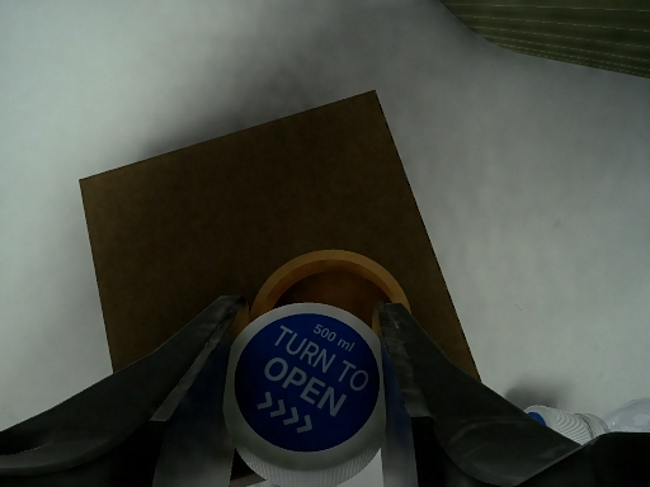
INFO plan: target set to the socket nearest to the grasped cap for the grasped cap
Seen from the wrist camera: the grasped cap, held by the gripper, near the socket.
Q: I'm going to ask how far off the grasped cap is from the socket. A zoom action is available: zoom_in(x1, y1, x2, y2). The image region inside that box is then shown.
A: zoom_in(110, 157, 440, 487)
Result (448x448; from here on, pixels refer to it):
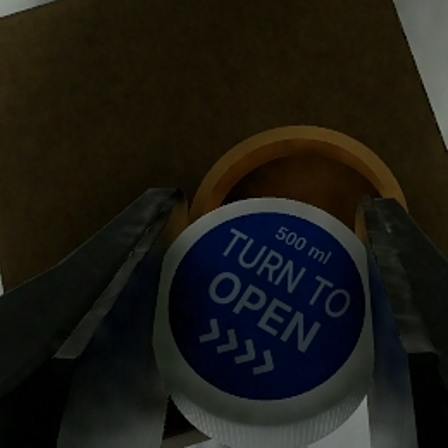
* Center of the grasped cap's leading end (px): (268, 339)
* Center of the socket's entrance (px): (297, 231)
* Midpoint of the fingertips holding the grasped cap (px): (270, 185)
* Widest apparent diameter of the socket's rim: 197 px
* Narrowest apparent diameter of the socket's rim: 190 px
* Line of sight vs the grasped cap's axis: 18°
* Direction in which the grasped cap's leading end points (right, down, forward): [0.00, 0.51, 0.86]

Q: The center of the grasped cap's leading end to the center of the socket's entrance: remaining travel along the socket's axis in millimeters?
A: Unclear from nearly end-on: about 12 to 29 mm. A side view would settle it.
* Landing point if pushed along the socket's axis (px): (283, 354)

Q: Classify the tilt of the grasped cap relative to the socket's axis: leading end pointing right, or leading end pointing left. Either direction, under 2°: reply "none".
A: Left

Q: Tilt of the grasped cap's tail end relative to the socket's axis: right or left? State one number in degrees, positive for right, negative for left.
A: 6

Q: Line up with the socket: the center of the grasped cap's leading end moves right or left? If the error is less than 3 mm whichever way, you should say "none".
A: none

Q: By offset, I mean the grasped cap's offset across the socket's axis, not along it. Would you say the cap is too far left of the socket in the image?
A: Yes

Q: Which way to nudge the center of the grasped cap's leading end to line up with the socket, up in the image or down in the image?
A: Up

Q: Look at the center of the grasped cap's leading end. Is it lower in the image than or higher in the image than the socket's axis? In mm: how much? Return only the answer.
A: 19.7 mm lower

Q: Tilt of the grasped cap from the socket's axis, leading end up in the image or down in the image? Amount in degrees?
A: 11° down

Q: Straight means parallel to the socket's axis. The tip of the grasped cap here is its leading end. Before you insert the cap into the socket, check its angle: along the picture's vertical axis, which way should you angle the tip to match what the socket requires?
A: Up
